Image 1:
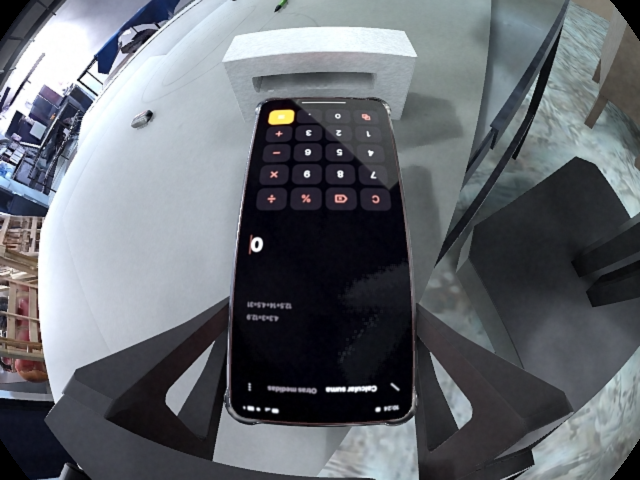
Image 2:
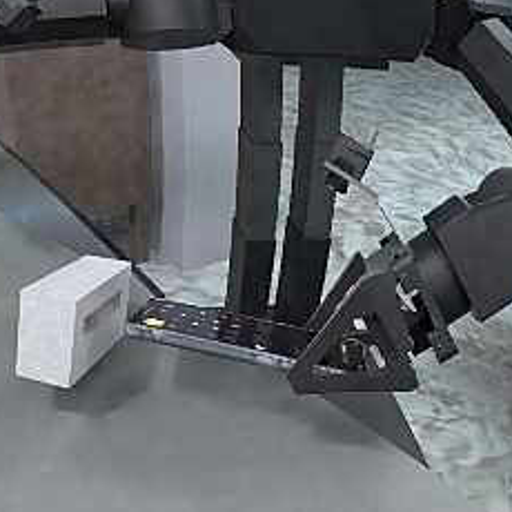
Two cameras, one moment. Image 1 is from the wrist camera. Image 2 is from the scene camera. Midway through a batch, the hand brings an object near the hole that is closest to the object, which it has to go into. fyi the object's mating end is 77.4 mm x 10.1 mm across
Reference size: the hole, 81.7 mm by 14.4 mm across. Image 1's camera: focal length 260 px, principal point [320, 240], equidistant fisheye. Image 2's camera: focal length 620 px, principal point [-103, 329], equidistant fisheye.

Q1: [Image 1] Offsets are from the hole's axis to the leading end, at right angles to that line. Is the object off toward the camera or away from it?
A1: toward

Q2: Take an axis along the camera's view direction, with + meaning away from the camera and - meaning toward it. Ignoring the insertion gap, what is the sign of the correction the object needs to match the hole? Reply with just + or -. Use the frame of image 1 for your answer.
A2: +

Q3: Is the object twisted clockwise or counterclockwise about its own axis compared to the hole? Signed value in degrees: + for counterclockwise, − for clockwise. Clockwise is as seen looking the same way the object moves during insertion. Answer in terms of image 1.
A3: -1

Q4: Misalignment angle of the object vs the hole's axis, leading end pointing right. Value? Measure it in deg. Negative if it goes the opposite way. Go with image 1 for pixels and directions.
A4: 0

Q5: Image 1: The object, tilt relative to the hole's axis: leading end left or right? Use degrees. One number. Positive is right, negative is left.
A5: 0
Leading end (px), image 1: [323, 100]
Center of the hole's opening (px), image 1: [314, 80]
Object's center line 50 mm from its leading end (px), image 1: [322, 167]
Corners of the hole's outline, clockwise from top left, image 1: [251, 77], [378, 73], [375, 89], [255, 93]
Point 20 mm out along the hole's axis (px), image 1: [313, 99]
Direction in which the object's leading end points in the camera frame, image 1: [0.01, -0.95, 0.33]
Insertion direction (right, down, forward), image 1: [0.00, -0.94, 0.33]
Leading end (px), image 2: [136, 314]
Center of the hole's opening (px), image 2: [103, 312]
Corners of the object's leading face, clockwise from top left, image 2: [123, 319], [149, 297], [148, 309], [121, 334]
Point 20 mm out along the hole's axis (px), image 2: [130, 317]
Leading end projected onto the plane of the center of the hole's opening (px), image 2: [106, 308]
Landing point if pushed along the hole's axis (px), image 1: [323, 78]
